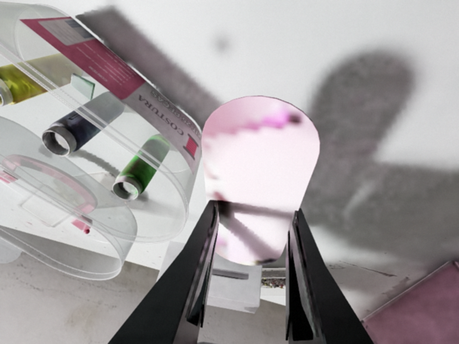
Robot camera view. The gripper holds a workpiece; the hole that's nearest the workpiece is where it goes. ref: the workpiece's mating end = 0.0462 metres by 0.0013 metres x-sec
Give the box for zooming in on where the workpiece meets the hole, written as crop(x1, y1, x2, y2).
crop(120, 60, 390, 330)
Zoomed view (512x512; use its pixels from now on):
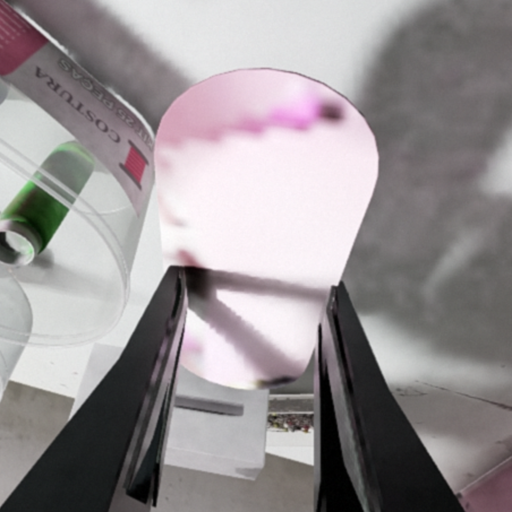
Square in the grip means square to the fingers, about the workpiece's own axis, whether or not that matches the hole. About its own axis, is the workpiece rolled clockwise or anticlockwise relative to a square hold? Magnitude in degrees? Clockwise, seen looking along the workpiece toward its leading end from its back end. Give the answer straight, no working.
3.1° clockwise
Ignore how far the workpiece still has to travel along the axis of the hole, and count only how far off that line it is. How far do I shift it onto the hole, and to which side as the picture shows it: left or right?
19.0 mm to the left
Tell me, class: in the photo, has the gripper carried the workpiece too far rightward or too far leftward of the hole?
It has carried it too far rightward.
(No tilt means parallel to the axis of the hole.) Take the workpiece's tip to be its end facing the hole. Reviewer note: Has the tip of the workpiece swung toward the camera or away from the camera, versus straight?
The tip has swung 6.7° toward the camera.
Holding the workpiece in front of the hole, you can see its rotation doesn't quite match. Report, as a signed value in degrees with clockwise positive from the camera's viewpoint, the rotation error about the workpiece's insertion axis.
+1.7 degrees
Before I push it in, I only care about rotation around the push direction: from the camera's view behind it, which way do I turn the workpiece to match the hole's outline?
Counterclockwise
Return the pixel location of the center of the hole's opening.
(185, 402)
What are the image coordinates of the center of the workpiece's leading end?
(232, 386)
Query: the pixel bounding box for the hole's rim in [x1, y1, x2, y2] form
[127, 386, 244, 416]
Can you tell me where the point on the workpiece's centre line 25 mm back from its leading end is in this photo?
(237, 354)
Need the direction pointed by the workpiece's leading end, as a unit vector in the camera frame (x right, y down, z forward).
[-0.02, 0.71, 0.70]
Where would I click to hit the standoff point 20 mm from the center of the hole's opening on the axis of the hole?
(184, 387)
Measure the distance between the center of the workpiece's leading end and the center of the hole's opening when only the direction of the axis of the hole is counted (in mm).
26.6
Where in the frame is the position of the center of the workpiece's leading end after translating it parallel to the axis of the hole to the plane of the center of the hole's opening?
(228, 406)
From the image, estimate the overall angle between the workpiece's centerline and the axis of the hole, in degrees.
6.7
